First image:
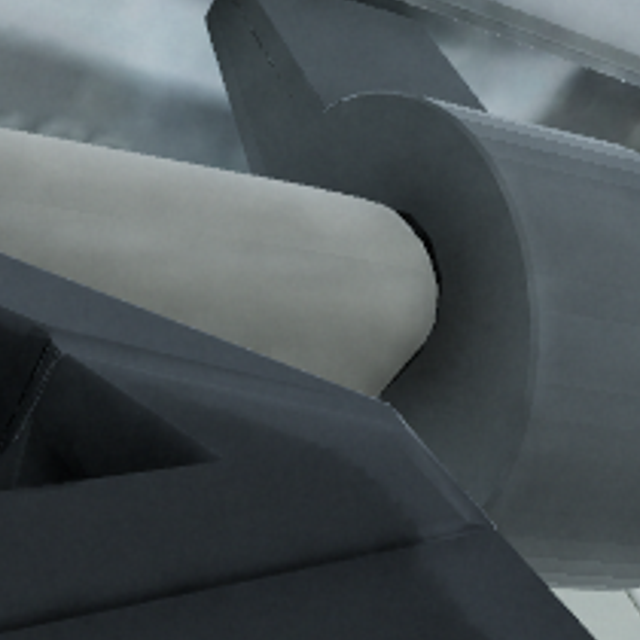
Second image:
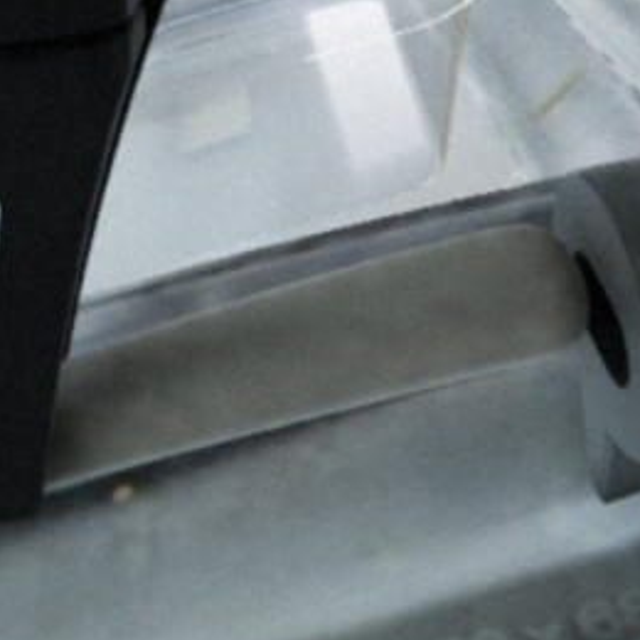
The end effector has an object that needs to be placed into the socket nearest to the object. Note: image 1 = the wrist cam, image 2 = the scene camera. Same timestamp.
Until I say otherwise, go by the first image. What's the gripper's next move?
Shift the object 7 mm to the far side. Then push it straight in.
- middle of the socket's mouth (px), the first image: (360, 317)
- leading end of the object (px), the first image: (391, 322)
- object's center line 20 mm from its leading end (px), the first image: (236, 297)
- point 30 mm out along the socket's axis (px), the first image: (132, 281)
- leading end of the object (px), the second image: (576, 278)
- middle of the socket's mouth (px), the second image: (599, 318)
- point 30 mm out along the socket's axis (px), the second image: (423, 364)
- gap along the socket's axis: 2 mm
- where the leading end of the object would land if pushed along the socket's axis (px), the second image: (588, 276)
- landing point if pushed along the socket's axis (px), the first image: (406, 325)
